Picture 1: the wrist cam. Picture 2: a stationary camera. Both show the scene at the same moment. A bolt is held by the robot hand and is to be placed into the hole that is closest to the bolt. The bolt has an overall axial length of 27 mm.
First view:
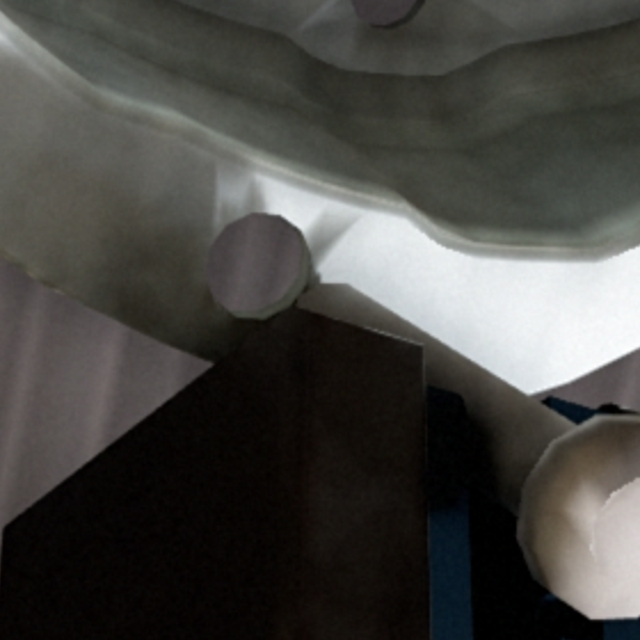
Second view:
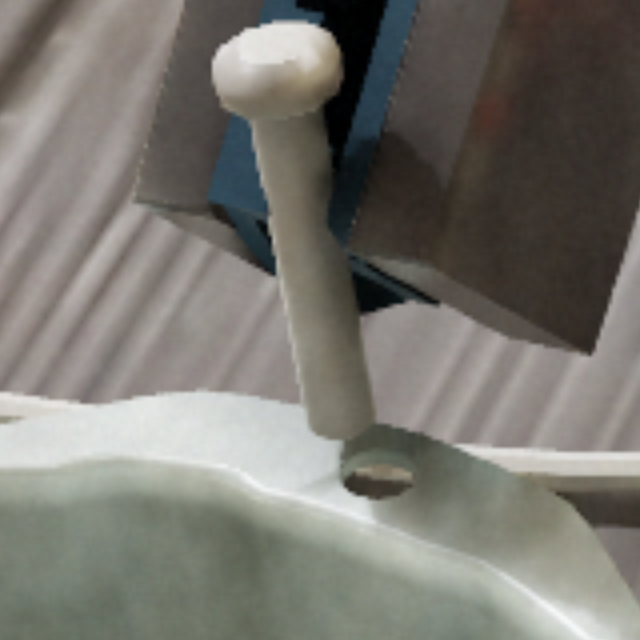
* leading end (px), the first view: (323, 325)
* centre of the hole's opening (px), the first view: (257, 266)
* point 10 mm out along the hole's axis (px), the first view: (334, 332)
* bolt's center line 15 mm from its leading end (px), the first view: (482, 429)
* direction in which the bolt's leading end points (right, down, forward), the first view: [-0.42, -0.23, 0.88]
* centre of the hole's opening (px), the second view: (379, 474)
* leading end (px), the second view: (342, 425)
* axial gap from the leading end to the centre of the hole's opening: 2 mm
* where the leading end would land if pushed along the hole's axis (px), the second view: (344, 447)
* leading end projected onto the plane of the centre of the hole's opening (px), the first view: (310, 314)
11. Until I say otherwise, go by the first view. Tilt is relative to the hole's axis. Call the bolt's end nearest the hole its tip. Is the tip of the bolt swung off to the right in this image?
No.
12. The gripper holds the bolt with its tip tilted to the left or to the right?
The tip is tilted to the left.
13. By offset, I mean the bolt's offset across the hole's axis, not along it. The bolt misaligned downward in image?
Yes
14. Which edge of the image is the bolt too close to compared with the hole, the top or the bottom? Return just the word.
bottom
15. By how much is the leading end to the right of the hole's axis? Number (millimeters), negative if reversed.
2
